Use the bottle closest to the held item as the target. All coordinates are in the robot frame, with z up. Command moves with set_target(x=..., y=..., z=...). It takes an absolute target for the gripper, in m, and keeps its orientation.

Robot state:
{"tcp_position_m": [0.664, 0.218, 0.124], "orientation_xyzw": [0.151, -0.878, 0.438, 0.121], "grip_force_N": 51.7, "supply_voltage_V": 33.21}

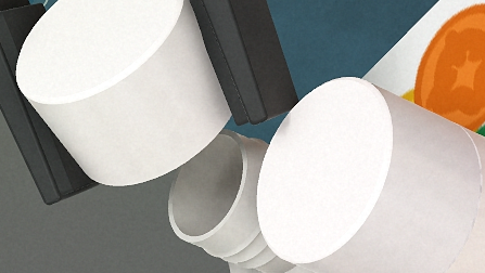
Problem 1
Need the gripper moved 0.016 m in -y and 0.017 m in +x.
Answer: set_target(x=0.681, y=0.202, z=0.124)
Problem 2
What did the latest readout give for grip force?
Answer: 51.7 N
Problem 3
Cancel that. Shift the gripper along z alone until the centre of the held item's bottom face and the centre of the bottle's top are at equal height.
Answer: set_target(x=0.664, y=0.218, z=0.106)
